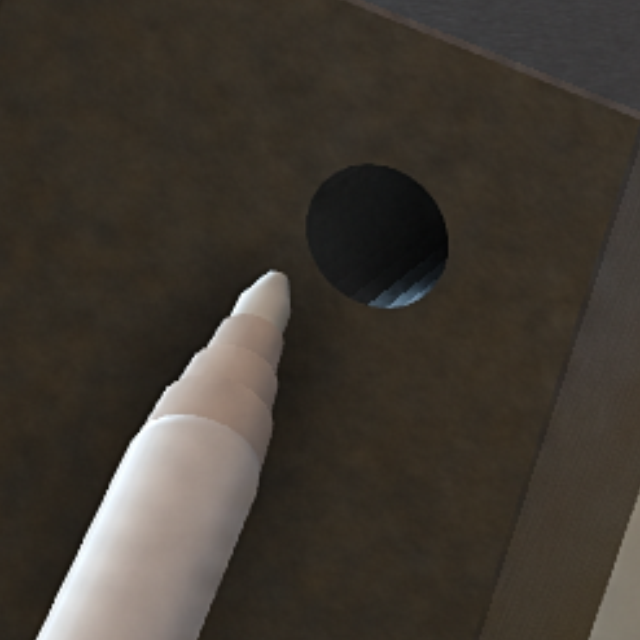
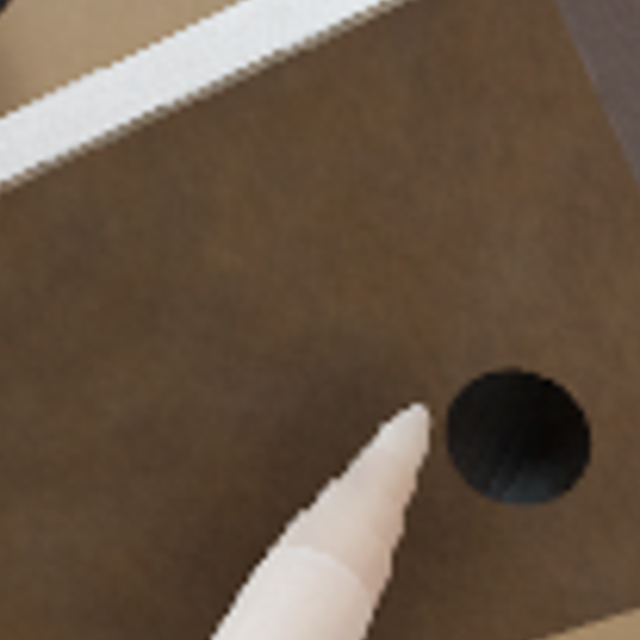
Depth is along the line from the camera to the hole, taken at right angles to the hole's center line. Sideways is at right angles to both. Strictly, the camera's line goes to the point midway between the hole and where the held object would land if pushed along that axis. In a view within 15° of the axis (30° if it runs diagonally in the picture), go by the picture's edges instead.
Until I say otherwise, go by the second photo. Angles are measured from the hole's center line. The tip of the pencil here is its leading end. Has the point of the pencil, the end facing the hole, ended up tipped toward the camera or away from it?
Toward the camera

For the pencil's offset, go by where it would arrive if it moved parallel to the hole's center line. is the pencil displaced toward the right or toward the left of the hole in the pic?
toward the left

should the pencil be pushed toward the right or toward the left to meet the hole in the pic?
toward the right
